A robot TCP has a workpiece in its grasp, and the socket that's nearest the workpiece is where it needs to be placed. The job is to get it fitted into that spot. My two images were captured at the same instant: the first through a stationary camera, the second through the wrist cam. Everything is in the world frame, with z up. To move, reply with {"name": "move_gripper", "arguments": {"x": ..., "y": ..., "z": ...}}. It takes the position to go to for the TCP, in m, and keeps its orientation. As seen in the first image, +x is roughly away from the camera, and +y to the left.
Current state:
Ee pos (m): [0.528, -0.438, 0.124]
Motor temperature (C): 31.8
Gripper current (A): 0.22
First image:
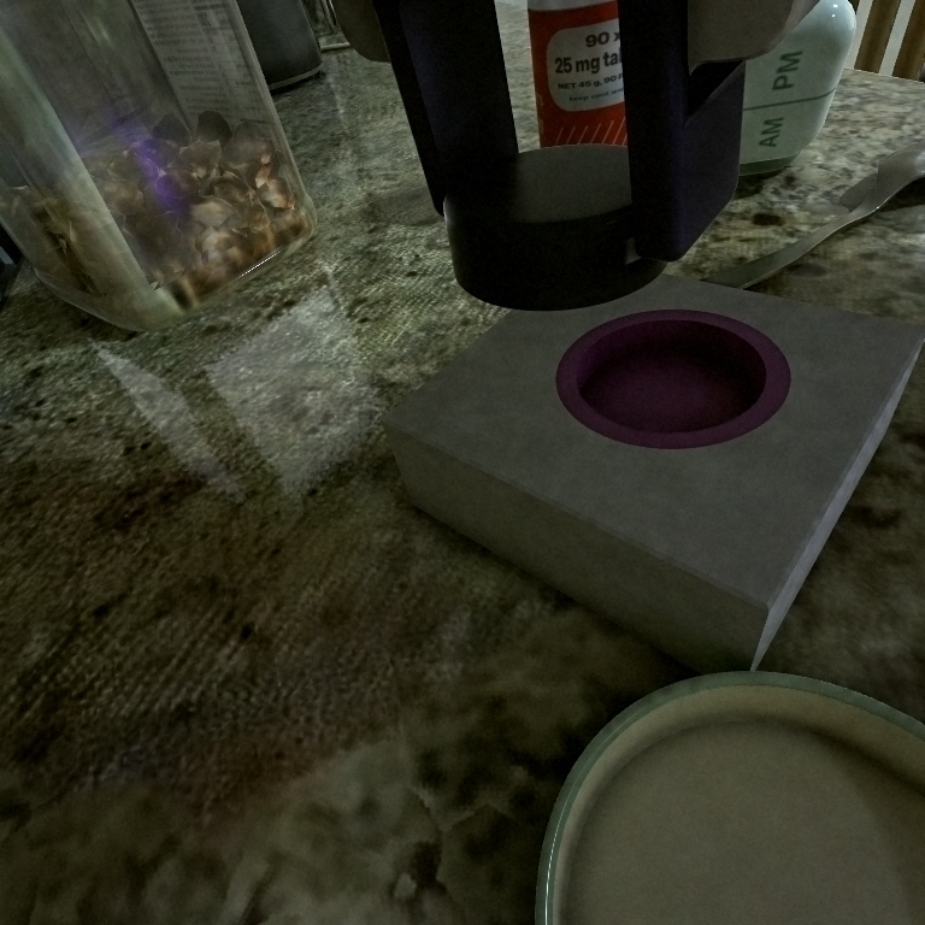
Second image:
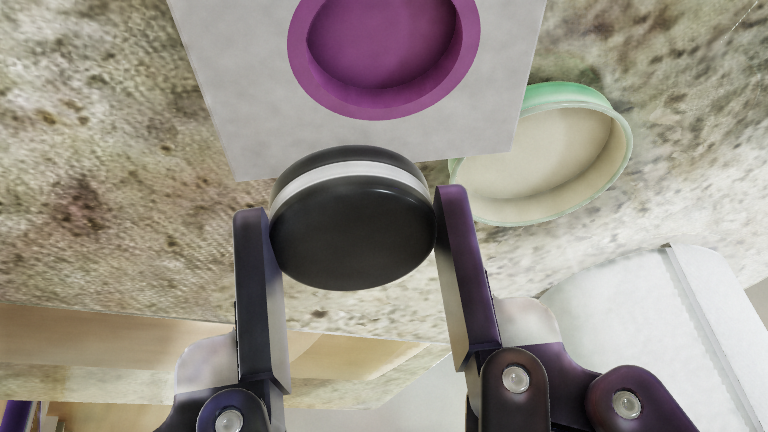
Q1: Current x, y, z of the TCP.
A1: [0.528, -0.438, 0.124]
